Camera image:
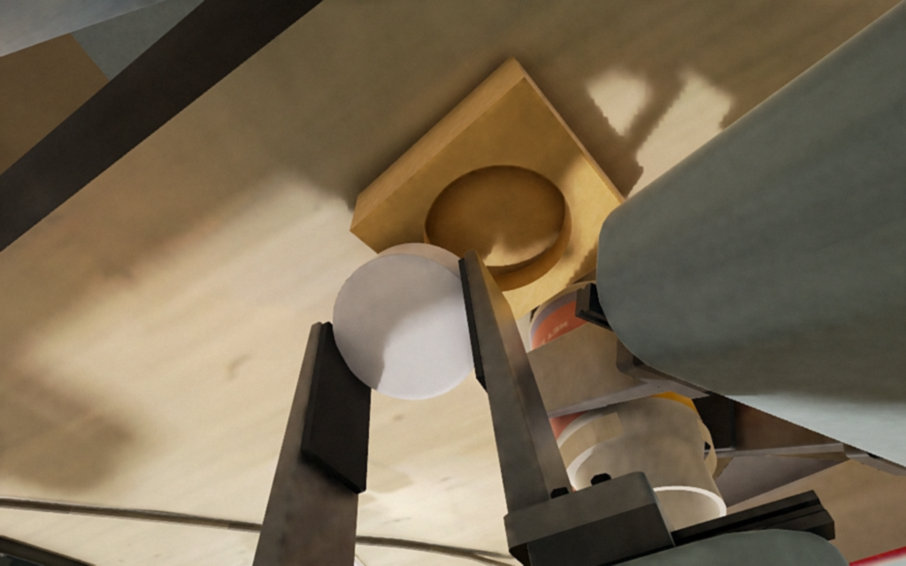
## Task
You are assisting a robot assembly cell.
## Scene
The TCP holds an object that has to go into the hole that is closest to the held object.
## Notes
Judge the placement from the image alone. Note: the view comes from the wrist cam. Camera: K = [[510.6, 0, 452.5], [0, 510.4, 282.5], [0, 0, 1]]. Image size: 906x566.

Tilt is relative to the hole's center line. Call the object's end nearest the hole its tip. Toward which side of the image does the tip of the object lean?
Right
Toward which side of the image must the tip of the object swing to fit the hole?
Left
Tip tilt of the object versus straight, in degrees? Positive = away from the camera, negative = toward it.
+23°
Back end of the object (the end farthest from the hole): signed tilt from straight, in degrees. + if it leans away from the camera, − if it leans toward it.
-23°
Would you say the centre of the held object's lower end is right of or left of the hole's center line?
left
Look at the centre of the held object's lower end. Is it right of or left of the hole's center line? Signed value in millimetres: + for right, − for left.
-31.5
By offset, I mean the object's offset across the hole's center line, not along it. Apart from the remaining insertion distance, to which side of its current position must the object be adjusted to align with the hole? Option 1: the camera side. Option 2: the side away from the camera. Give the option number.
1
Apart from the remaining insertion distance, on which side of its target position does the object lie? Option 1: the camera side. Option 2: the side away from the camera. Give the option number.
2
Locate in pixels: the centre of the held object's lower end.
[418, 312]
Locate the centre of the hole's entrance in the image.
[497, 234]
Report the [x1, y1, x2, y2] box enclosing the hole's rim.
[423, 164, 571, 292]
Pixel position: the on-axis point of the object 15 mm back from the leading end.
[408, 325]
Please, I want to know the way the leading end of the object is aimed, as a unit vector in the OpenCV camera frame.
[0.16, -0.25, 0.96]
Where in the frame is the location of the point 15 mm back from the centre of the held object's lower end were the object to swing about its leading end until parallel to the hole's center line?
[417, 340]
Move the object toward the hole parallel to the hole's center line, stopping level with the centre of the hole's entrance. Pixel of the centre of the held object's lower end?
[419, 286]
